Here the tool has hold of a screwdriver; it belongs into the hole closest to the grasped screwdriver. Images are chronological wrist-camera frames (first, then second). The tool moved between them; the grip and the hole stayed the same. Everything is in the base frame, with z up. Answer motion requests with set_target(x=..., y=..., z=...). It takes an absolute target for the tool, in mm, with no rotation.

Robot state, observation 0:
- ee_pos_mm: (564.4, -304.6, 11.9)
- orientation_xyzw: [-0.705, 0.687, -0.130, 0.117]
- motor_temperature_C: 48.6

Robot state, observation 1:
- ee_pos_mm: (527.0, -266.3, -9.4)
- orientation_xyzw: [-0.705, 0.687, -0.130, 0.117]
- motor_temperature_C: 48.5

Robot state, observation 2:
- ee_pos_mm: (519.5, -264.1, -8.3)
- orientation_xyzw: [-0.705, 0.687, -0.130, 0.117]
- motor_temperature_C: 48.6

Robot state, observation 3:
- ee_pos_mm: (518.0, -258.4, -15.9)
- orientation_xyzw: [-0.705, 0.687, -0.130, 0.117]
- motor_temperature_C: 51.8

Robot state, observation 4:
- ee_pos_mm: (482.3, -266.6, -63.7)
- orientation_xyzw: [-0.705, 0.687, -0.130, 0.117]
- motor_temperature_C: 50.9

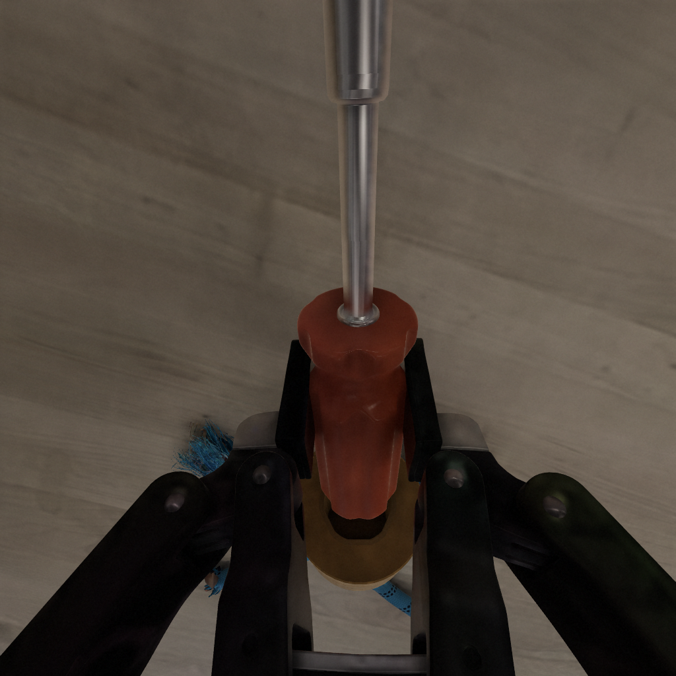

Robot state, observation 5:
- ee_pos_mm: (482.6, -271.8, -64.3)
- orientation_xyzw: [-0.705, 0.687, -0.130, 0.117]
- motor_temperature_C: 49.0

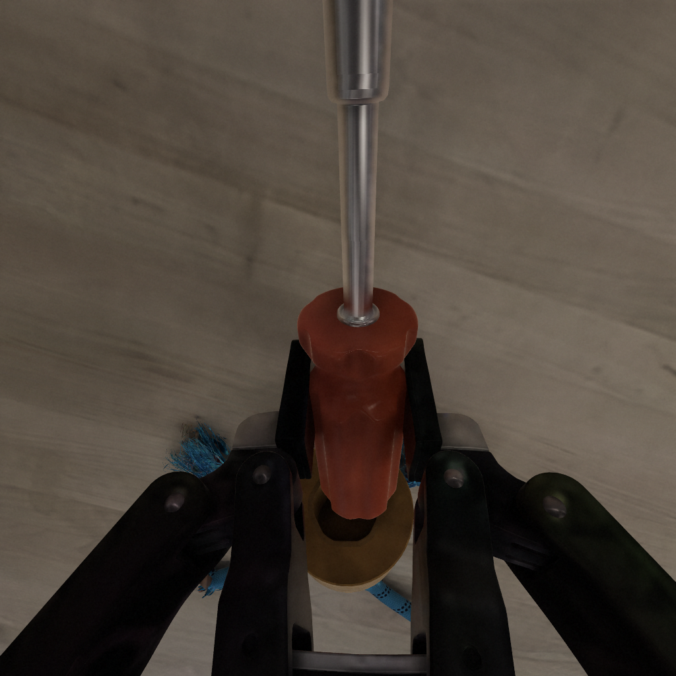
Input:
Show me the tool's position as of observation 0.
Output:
(564.4, -304.6, 11.9)
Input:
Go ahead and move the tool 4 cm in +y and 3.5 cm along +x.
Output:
set_target(x=517.6, y=-231.8, z=-64.3)
